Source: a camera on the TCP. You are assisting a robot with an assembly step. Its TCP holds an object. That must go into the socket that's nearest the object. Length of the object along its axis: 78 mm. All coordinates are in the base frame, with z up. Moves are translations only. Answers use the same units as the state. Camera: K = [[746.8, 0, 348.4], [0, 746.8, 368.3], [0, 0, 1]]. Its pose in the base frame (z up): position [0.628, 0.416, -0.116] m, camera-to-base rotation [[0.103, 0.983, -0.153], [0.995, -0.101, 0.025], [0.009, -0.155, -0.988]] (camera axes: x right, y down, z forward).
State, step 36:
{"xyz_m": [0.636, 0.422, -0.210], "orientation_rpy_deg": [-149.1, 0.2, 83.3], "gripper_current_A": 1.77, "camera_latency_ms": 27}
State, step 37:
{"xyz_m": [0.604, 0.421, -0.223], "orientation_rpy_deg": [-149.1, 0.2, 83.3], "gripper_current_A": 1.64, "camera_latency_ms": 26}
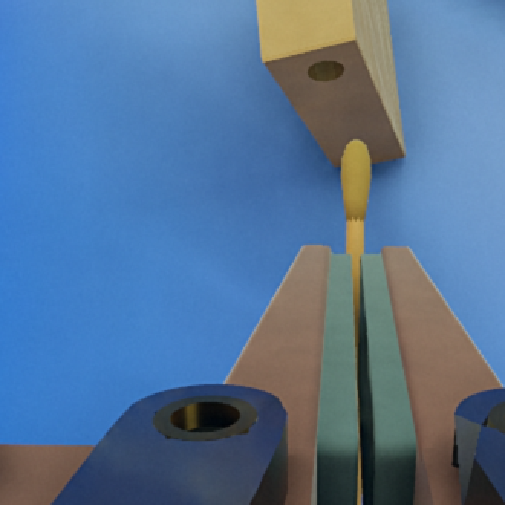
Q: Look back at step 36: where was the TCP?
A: [0.636, 0.422, -0.210]
